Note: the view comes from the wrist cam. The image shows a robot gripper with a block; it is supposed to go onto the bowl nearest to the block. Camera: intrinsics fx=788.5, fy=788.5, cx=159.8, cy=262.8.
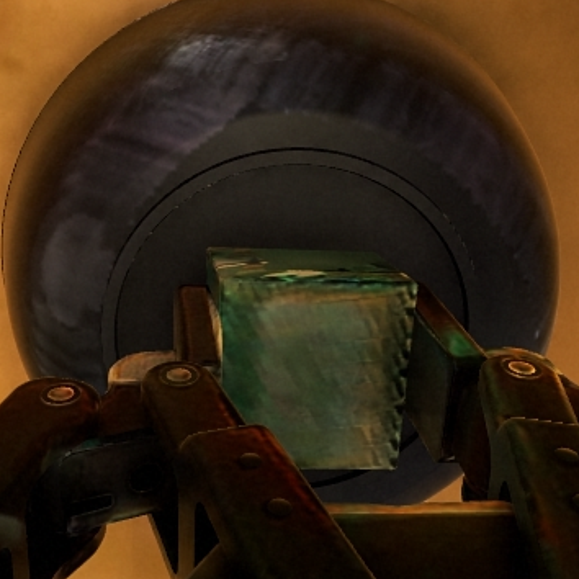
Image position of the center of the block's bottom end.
x=285, y=332
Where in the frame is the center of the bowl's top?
x=283, y=335
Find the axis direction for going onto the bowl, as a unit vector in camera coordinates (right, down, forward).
[0.06, -0.28, 0.96]
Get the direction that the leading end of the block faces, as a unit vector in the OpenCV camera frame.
[-0.02, -0.26, 0.97]
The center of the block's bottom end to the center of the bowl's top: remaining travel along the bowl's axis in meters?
0.0099 m
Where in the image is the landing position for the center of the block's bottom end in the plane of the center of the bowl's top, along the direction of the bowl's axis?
x=281, y=317
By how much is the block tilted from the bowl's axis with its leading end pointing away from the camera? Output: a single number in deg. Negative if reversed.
0
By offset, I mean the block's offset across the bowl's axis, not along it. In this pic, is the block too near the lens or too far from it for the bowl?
Too near
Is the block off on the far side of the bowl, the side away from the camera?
No
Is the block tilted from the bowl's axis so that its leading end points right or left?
Left
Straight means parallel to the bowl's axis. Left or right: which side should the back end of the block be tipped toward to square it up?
Left
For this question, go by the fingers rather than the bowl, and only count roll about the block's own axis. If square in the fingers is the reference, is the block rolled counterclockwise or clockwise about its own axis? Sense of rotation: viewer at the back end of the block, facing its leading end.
Clockwise
